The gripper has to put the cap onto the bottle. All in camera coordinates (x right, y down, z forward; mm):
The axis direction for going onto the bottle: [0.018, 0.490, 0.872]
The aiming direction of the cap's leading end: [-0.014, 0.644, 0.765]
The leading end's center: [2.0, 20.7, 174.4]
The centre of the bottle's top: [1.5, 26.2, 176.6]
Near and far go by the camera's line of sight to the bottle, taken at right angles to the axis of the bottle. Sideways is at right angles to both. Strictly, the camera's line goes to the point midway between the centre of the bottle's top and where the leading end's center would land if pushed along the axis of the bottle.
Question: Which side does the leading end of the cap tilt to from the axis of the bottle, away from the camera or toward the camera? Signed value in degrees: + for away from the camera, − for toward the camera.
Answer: -11
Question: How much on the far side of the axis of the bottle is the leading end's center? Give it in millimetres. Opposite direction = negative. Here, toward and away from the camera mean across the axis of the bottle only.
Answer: 3.7
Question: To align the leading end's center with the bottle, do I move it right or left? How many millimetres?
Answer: Left, 0.6 mm
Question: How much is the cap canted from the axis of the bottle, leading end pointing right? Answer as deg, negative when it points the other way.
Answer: -2
